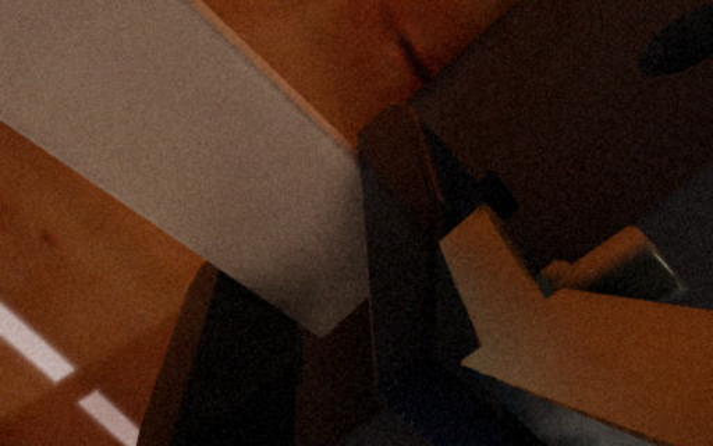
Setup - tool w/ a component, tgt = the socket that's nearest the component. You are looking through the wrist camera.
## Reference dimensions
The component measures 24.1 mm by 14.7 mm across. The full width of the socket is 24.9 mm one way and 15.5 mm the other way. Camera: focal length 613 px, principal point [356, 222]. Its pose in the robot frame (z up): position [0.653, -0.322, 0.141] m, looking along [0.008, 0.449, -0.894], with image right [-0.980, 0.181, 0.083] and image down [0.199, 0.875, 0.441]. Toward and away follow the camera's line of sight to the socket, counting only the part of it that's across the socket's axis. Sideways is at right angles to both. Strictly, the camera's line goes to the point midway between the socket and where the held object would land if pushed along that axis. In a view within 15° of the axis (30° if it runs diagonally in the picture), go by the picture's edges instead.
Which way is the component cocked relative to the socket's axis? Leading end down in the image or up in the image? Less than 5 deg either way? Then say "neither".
neither

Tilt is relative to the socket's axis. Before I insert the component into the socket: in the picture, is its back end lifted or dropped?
Dropped

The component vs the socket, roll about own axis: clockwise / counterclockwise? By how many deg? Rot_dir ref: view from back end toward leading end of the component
6.1 deg counterclockwise

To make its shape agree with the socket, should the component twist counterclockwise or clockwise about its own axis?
clockwise

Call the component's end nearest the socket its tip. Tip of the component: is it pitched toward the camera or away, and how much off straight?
Away, 9.3°

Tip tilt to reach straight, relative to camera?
9.3° toward the camera.

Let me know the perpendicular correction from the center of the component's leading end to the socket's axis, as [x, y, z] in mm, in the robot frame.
[-10.5, -6.6, -3.6]

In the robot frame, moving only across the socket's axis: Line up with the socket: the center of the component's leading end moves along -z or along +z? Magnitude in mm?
3.6 mm -z

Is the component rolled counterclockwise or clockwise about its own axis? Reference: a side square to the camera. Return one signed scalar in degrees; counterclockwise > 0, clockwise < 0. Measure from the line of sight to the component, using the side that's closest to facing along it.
-13.4

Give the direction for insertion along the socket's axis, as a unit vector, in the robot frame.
[-0.53, 0.85, 0.00]

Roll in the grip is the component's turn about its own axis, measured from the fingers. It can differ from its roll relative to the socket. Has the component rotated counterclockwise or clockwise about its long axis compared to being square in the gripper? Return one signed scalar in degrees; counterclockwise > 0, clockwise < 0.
+5.9

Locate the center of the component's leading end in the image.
[365, 264]

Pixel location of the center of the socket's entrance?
[447, 235]

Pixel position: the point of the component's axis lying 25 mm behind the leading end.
[252, 172]

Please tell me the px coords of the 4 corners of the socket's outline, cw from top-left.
[385, 258], [492, 169], [521, 206], [397, 305]

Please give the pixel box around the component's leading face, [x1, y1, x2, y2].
[304, 193, 436, 341]

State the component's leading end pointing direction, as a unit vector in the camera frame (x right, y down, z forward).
[0.65, 0.56, 0.52]

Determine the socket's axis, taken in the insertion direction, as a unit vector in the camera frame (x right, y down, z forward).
[0.67, 0.64, 0.38]

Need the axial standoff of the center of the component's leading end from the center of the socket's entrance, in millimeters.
7.4

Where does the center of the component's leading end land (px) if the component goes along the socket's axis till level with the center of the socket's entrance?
[394, 291]
